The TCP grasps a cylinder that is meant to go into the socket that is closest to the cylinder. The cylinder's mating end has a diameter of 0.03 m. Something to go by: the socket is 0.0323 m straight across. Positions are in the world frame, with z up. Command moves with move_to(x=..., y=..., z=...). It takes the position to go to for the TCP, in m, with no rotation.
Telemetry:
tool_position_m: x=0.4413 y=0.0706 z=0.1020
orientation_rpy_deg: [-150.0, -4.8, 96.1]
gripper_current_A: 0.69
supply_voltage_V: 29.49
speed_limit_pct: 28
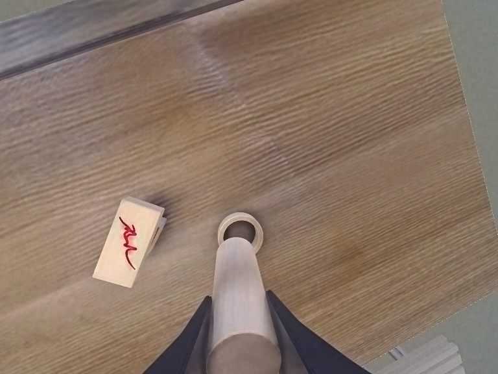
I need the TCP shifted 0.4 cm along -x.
move_to(x=0.4373, y=0.0706, z=0.1020)
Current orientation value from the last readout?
[-150.0, -4.8, 96.1]
